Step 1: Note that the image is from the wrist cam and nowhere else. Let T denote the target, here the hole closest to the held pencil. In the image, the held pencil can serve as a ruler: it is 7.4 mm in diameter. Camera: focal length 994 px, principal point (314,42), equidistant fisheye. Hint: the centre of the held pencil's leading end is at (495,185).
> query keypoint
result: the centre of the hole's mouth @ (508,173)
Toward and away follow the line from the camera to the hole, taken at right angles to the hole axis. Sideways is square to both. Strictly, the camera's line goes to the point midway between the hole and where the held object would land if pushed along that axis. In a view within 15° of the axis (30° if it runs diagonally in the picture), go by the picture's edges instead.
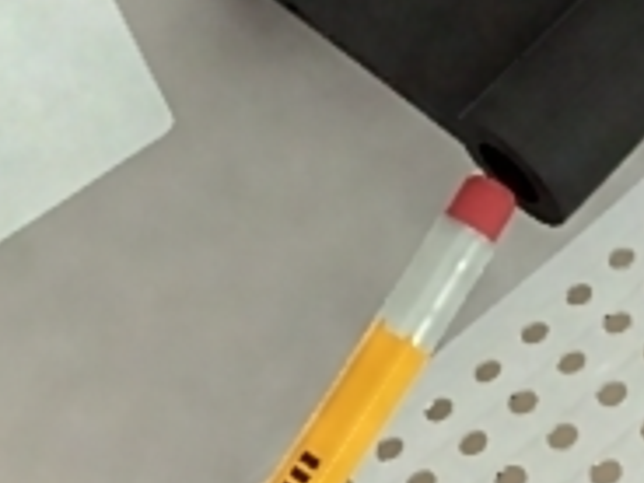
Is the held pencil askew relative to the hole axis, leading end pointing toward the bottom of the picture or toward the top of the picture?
Up
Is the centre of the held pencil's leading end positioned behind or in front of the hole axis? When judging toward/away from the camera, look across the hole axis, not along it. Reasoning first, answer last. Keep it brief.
Leading end at (495,185), hole at (508,173)
Gap along the axis ≈ 3.3 mm
Pushed straight in, it lands at (516,165)
Its miss has a component of 11.4 px toward the viewer
Scale that way ≈ 2.33 px/mm
Offset = 11.4 / 2.33 = 4.9 mm
Answer: In front
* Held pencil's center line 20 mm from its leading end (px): (401,338)
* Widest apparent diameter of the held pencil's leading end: 58 px
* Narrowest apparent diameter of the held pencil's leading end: 11 px
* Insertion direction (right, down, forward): [0.73, -0.64, 0.21]
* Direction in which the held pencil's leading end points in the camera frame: [0.54, -0.82, 0.21]
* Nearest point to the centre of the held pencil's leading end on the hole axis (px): (488,192)
